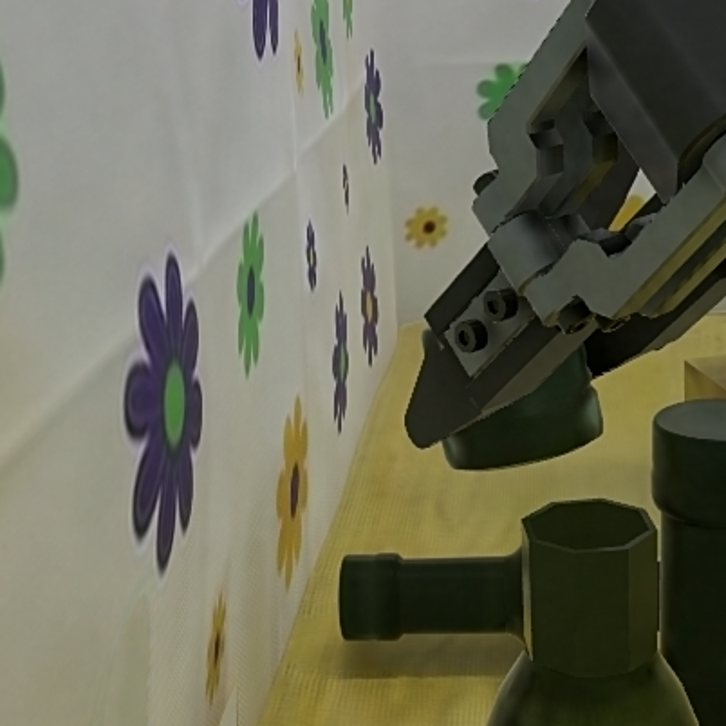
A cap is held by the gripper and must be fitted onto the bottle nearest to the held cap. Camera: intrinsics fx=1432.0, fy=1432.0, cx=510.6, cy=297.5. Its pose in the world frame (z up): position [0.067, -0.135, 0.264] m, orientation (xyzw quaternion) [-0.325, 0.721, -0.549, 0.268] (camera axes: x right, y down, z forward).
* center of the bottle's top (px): (588, 524)
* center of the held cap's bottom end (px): (527, 452)
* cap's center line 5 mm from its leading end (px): (521, 428)
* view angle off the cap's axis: 80°
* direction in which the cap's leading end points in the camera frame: [0.22, 0.97, 0.06]
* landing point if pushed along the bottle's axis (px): (528, 504)
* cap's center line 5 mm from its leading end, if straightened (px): (526, 428)
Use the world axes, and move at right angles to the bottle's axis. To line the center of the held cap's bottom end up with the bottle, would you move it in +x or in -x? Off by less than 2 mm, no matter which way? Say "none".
-x
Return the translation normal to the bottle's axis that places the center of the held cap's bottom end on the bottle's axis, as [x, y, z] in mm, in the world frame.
[-15.3, -1.7, 0.0]
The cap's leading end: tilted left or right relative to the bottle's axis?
right
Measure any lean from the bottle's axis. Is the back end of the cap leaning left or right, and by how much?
Left, 11°
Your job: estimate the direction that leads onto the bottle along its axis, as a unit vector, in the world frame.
[0.00, 0.00, -1.00]
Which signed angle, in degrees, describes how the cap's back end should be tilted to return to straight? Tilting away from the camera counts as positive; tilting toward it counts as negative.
-11°
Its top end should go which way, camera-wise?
Toward the camera.
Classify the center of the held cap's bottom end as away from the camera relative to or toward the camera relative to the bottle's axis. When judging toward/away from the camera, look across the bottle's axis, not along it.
away
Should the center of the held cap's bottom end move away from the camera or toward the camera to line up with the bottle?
toward
